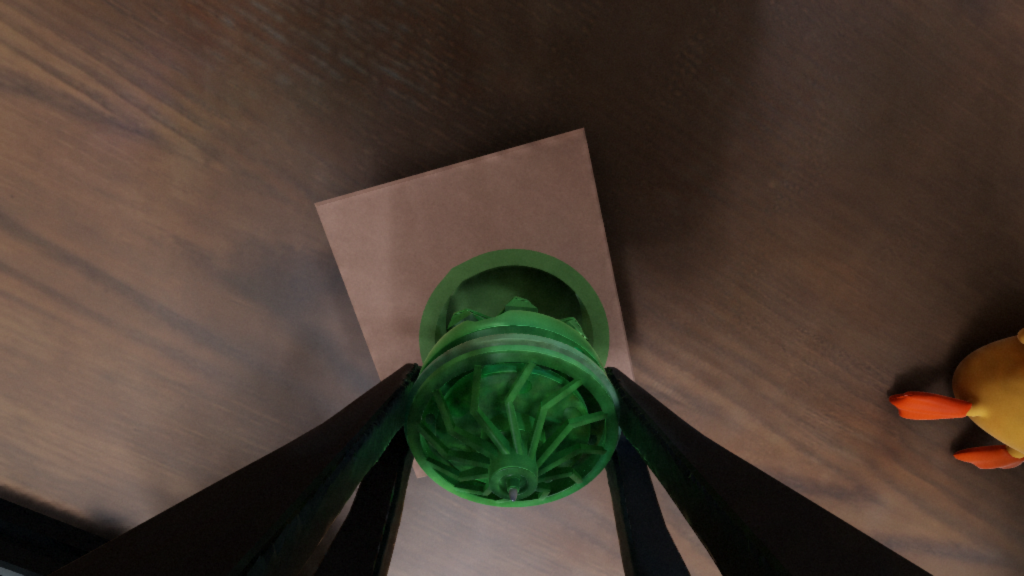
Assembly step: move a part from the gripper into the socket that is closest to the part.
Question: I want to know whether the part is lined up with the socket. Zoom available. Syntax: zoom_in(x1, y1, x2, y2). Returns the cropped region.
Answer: zoom_in(250, 186, 640, 576)
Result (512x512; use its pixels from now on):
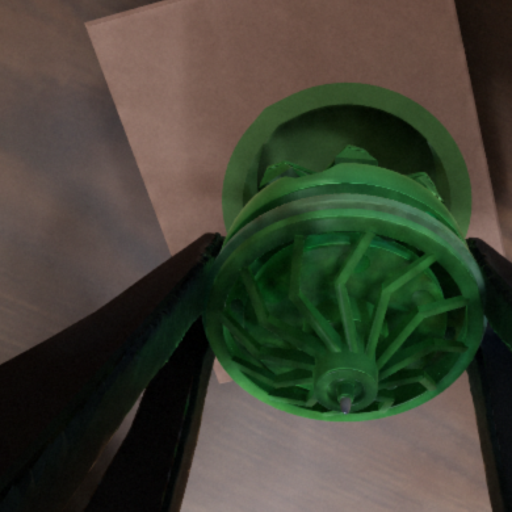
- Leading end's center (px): [344, 244]
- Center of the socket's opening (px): [346, 206]
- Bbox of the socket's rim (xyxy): [242, 104, 450, 300]
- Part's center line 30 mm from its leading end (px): [344, 361]
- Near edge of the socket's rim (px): [347, 102]
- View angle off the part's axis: 38 deg
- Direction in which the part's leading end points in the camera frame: [0.00, -0.41, 0.91]
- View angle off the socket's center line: 22 deg
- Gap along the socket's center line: 12.8 mm
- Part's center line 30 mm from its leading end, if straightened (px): [342, 330]
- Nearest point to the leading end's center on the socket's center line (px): [345, 228]
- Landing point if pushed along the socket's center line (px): [344, 221]
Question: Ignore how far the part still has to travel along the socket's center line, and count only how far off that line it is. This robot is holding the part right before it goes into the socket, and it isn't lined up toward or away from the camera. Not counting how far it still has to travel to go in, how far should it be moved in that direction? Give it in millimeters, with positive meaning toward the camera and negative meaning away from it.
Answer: +4.0 mm
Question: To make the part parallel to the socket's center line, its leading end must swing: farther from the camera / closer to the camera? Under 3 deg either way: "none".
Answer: Farther
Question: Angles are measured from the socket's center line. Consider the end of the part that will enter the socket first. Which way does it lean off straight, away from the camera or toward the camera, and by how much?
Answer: Toward the camera, 12°
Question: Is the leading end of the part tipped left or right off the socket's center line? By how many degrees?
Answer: Left, 1 deg
